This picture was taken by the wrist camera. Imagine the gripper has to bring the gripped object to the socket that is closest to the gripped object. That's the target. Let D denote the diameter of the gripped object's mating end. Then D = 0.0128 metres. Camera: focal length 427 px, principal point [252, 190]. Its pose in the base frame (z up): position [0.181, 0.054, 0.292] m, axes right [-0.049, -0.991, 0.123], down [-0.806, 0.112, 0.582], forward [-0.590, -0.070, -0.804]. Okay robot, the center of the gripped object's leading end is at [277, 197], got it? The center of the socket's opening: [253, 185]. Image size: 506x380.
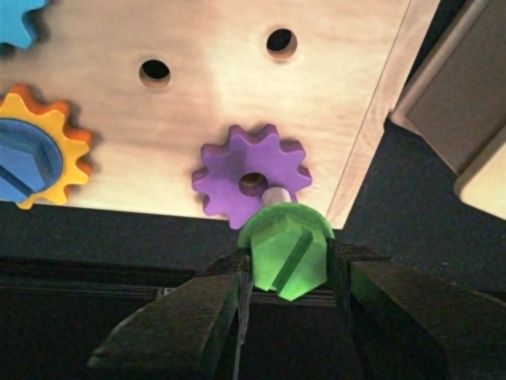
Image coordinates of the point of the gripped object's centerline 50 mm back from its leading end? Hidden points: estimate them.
[288, 251]
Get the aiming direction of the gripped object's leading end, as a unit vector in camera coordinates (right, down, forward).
[-0.03, -0.36, 0.93]
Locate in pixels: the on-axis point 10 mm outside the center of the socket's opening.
[256, 198]
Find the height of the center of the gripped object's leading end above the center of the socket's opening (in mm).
2 mm
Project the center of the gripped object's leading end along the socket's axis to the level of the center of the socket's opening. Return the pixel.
[276, 194]
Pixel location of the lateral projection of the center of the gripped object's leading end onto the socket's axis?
[253, 188]
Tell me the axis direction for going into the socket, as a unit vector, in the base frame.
[0.00, 0.00, -1.00]
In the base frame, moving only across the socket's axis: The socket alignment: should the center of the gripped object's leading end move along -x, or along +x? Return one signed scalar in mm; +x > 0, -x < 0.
7
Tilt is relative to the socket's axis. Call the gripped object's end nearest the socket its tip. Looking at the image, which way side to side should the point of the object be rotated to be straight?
Left
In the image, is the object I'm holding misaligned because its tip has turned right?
Yes
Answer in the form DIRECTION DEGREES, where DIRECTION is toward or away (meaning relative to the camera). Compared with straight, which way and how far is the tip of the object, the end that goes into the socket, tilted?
away 16
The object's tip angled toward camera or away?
away
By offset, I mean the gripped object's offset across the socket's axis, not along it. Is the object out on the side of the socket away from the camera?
Yes
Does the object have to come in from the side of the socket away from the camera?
Yes
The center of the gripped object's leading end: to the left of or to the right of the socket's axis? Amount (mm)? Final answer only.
right, 9 mm
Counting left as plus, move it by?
9 mm
